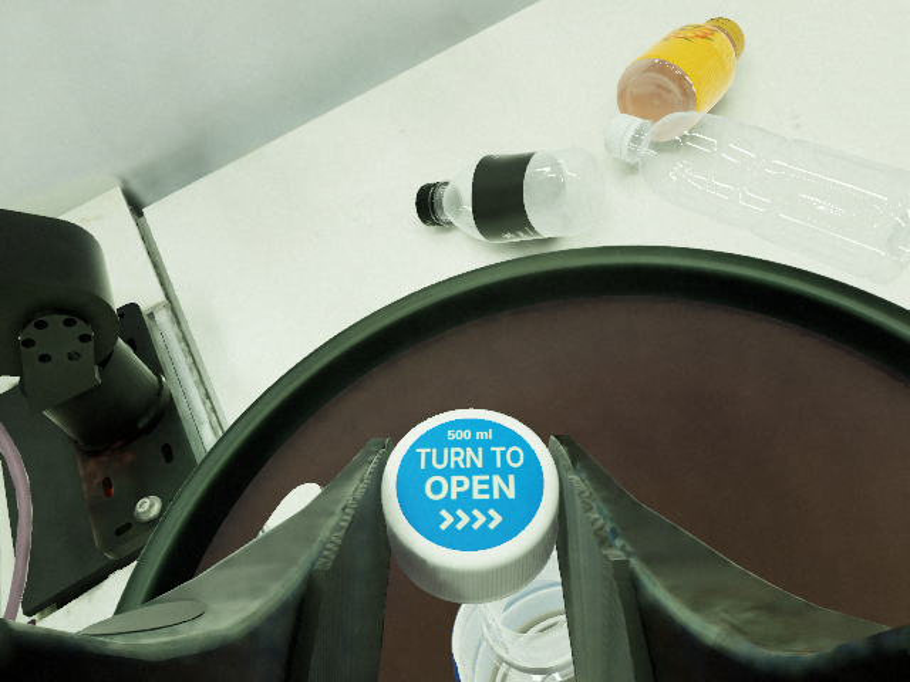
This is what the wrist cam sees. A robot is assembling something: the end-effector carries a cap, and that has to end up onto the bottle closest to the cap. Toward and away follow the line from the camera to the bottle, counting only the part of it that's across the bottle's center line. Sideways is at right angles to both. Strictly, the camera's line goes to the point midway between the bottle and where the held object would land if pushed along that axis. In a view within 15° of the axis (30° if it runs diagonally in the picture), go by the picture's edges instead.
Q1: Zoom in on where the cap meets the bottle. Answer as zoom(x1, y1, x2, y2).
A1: zoom(290, 332, 640, 682)
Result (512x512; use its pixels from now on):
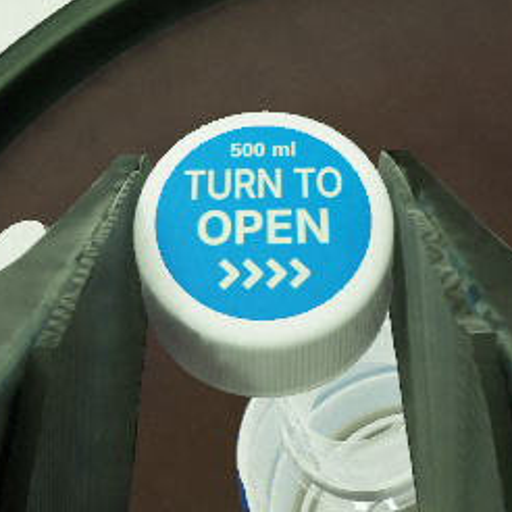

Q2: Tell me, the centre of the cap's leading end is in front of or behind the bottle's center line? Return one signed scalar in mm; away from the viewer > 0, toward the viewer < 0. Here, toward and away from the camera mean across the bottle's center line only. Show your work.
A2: Lower end at (266, 274), bottle at (349, 372)
Gap along the axis ≈ 50.9 mm
Pushed straight on, it lands at (334, 409)
Its miss has a component of 27.0 px toward the viewer
Scale that way ≈ 6.14 px/mm
Offset = 27.0 / 6.14 = 4.4 mm
So: -4.4

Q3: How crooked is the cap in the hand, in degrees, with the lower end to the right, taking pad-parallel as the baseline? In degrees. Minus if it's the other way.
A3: 0

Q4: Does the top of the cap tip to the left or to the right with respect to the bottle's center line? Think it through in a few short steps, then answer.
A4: Lower end at (266, 274)
10 mm back along its center line: (264, 237)
If it were straight, that would be at (248, 238)
The difference has a component of 14.6 px to the right
At about 8.52 px/mm, that's 14.6 / 8.52 = 1.7 mm
Its top leans asin(1.7 / 10) = 10° that way, so its lower end points to the left
So: Right

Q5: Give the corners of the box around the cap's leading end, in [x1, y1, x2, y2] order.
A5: [142, 166, 392, 398]

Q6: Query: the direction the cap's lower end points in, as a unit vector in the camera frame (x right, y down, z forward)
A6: [0.05, 0.62, 0.78]

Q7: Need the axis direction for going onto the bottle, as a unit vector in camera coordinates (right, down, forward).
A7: [0.23, 0.60, 0.76]

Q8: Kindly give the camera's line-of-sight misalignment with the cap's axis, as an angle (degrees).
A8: 25°
